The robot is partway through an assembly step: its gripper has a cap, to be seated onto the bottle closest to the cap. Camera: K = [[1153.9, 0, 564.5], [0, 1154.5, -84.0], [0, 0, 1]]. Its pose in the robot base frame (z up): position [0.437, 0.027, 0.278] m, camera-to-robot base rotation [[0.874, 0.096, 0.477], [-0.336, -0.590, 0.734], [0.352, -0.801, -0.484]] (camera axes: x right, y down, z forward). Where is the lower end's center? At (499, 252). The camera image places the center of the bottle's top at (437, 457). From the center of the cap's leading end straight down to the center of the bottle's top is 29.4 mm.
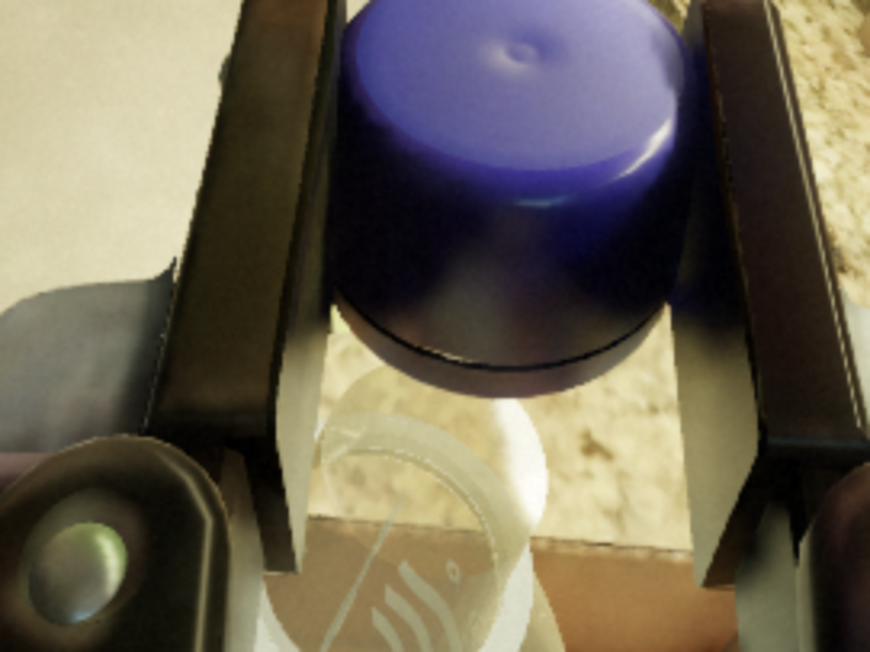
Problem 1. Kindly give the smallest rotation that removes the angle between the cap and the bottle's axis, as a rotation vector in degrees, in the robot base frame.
[4, 14, 0]

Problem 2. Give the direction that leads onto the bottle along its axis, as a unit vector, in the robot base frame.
[0.00, 0.00, -1.00]

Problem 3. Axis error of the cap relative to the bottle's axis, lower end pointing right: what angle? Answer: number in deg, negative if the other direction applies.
13

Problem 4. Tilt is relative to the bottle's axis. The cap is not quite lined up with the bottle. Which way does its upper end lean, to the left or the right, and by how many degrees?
To the left, 13°

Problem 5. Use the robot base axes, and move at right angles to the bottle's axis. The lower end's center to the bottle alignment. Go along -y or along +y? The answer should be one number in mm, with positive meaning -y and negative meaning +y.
1

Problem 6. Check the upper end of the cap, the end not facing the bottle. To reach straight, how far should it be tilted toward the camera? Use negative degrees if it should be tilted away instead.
-5°

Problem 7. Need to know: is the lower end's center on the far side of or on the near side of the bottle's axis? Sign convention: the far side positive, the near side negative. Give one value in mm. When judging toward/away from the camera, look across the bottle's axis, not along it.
-1

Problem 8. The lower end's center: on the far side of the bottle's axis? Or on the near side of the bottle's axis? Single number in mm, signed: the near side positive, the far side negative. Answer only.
1

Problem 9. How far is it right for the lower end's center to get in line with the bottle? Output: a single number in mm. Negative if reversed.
3

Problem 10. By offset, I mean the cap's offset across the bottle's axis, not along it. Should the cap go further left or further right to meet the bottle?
right
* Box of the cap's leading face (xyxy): [321, 132, 670, 406]
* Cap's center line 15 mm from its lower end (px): (514, 119)
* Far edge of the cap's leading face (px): (553, 141)
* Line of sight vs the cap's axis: 42 degrees
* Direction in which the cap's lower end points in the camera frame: [-0.11, 0.84, 0.53]
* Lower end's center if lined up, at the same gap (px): (540, 259)
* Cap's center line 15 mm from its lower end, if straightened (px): (561, 126)
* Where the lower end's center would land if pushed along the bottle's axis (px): (401, 452)
